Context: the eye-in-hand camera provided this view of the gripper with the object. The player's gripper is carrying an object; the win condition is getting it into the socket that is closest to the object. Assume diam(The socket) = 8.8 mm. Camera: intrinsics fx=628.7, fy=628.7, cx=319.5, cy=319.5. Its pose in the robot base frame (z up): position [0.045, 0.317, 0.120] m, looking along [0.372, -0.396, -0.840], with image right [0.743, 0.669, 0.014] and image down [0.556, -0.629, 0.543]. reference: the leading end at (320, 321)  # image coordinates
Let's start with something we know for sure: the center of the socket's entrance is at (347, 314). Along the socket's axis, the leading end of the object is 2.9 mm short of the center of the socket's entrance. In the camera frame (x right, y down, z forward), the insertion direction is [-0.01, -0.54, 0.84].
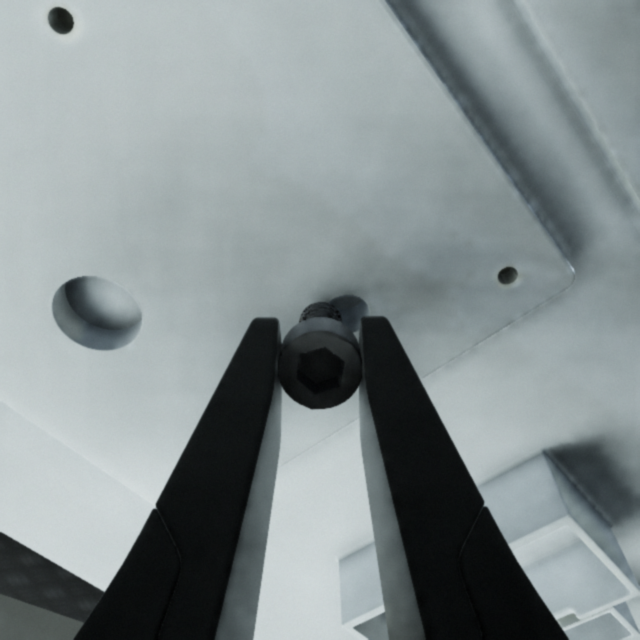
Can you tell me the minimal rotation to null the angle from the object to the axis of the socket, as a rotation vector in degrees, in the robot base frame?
[12, 13, 0]

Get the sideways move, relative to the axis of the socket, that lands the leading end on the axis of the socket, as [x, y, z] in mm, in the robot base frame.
[4.1, 3.3, 0.0]

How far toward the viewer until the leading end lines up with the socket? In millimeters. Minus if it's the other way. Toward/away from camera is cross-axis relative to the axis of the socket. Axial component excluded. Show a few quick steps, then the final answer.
Leading end at (320, 321), socket at (347, 314)
Gap along the axis ≈ 2.9 mm
Pushed straight in, it lands at (320, 313)
Its miss has a component of 2.7 px toward the viewer
Scale that way ≈ 4.26 px/mm
Offset = 2.7 / 4.26 = 0.6 mm
Answer: -0.6

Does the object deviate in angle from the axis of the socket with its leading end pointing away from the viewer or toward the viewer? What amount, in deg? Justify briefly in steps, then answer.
If it were straight, the object would be seen about 33° from end-on
It's seen about 15° from end-on
Its rear end leans 33 - 15 = 18° toward the viewer, so its leading end points away from the viewer
Answer: Away, 18°

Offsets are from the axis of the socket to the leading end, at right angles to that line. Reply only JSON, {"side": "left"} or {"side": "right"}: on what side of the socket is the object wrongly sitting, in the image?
{"side": "left"}

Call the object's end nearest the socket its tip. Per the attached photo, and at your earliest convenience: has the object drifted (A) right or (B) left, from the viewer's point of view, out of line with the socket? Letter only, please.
B
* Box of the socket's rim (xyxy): [324, 295, 369, 333]
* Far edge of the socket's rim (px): (348, 333)
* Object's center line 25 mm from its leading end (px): (320, 364)
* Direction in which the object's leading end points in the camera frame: [0.00, -0.26, 0.97]
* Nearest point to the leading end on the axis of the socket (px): (347, 322)
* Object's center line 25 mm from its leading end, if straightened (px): (323, 406)
